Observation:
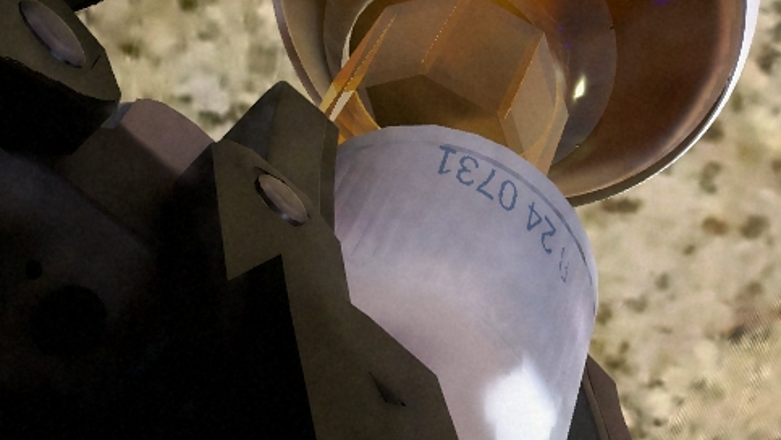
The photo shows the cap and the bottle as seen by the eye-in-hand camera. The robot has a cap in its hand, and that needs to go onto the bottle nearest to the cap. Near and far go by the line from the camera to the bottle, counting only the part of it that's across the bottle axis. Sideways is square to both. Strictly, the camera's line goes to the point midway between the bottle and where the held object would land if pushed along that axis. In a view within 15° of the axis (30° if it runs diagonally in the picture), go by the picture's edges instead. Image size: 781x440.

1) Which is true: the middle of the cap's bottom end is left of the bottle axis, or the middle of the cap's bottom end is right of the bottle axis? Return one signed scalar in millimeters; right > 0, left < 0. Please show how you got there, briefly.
Leading end at (431, 276), bottle at (413, 176)
Gap along the axis ≈ 20.4 mm
Pushed straight on, it lands at (475, 182)
Its miss has a component of 57.3 px right
Scale that way ≈ 9.76 px/mm
Offset = 57.3 / 9.76 = 5.9 mm
Answer: +5.9

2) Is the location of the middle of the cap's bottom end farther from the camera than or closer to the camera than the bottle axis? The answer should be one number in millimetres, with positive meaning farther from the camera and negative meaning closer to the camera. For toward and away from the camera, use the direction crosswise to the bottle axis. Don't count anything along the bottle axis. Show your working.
Leading end at (431, 276), bottle at (413, 176)
Gap along the axis ≈ 20.4 mm
Pushed straight on, it lands at (475, 182)
Its miss has a component of 22.1 px closer to the camera
Scale that way ≈ 8.6 px/mm
Offset = 22.1 / 8.6 = 2.6 mm
Answer: -2.6
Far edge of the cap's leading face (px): (369, 397)
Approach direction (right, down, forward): [0.27, -0.41, 0.87]
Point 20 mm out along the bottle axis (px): (364, 267)
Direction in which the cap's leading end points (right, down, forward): [0.27, -0.43, 0.86]
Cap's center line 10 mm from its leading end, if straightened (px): (406, 331)
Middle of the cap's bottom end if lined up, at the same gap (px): (363, 269)
